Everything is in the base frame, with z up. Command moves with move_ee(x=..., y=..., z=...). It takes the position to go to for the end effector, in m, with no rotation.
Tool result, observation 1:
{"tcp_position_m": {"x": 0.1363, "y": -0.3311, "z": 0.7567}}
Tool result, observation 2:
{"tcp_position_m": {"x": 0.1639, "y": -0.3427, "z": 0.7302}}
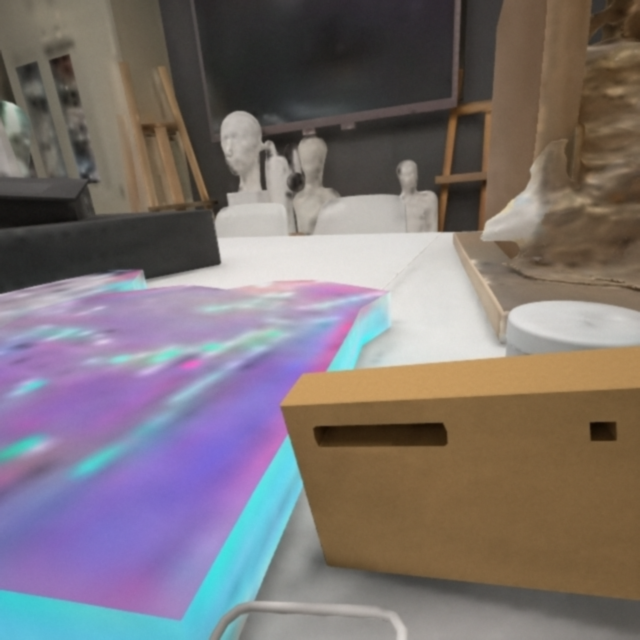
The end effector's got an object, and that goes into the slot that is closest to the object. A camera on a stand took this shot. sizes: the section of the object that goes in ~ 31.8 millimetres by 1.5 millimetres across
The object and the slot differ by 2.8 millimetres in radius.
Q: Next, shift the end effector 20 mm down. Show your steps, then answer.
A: Now at {"x": 0.1639, "y": -0.3427, "z": 0.7302}
Move by {"x": 0.0000, "y": 0.0000, "z": -0.0200}
x: 0.1639 + 0.0000 = 0.1639
y: -0.3427 + 0.0000 = -0.3427
z: 0.7302 - 0.0200 = 0.7102
Answer: move_ee(x=0.1639, y=-0.3427, z=0.7102)
